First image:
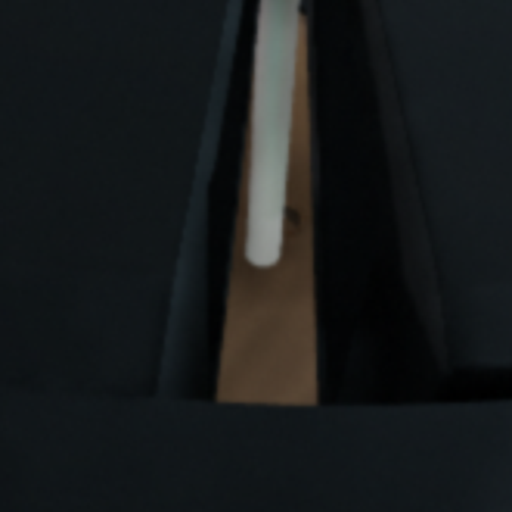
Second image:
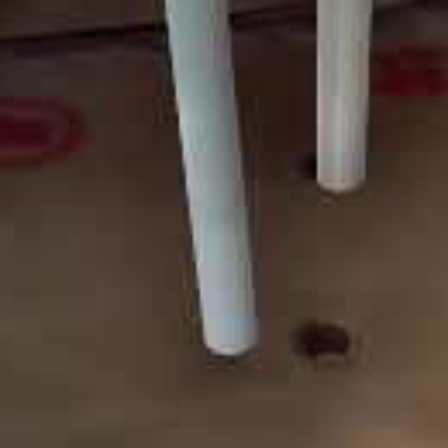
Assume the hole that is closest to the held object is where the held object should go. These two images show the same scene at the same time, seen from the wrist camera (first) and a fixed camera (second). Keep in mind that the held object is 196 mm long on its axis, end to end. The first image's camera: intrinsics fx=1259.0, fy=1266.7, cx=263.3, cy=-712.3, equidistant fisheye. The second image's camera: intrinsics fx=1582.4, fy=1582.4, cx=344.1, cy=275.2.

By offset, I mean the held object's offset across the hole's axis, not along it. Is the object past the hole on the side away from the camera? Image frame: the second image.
No
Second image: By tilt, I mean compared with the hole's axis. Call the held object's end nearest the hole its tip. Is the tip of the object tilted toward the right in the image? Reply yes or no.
no
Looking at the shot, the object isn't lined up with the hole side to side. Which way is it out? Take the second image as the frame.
Left
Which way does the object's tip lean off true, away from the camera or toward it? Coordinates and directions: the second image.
Toward
